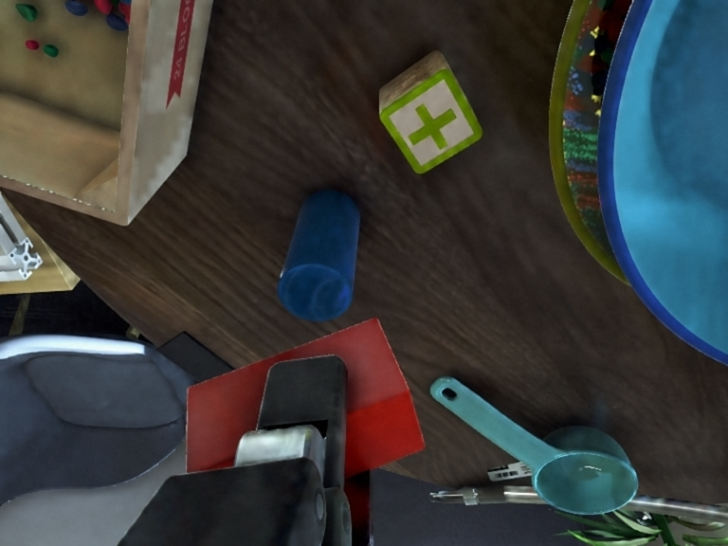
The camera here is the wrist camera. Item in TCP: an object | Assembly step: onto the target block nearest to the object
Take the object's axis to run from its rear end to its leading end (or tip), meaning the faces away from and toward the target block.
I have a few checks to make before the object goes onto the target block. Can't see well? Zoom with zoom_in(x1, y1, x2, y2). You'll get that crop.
zoom_in(120, 180, 450, 510)
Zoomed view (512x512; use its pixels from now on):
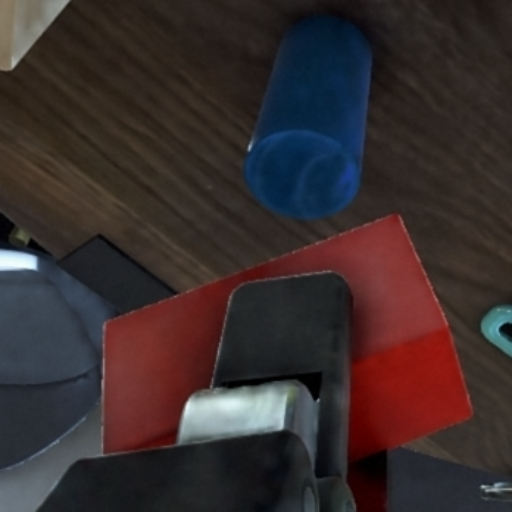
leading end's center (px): (276, 311)
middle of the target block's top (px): (301, 177)
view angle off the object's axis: 48°
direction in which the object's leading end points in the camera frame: [-0.27, -0.57, 0.78]
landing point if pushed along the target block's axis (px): (301, 176)
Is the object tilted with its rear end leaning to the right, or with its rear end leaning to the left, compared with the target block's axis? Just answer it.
right
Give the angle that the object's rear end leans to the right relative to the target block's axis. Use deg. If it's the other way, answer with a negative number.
+17
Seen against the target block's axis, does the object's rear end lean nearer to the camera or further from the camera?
nearer
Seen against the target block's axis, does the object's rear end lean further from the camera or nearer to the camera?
nearer
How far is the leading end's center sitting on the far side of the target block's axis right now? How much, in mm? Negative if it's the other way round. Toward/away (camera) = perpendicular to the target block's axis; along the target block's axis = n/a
-0.2
